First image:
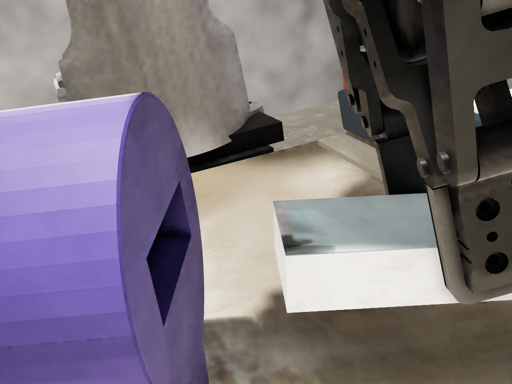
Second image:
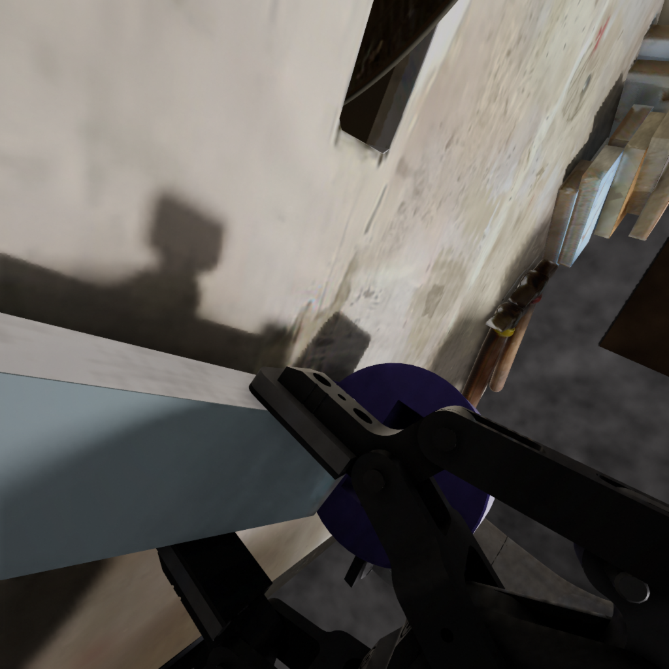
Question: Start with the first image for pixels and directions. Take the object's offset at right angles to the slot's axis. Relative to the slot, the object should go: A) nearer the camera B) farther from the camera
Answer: A
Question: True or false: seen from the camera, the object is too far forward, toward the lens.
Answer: False
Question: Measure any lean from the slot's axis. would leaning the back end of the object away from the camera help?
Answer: no
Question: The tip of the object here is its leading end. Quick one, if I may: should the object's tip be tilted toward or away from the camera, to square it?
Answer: Away
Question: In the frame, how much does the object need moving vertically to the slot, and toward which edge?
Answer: 5 mm, toward the top edge
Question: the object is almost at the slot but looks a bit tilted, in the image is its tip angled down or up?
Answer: its tip is angled up.
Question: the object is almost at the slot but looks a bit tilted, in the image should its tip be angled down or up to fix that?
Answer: its tip should be angled down.
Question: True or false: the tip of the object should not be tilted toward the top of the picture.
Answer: True
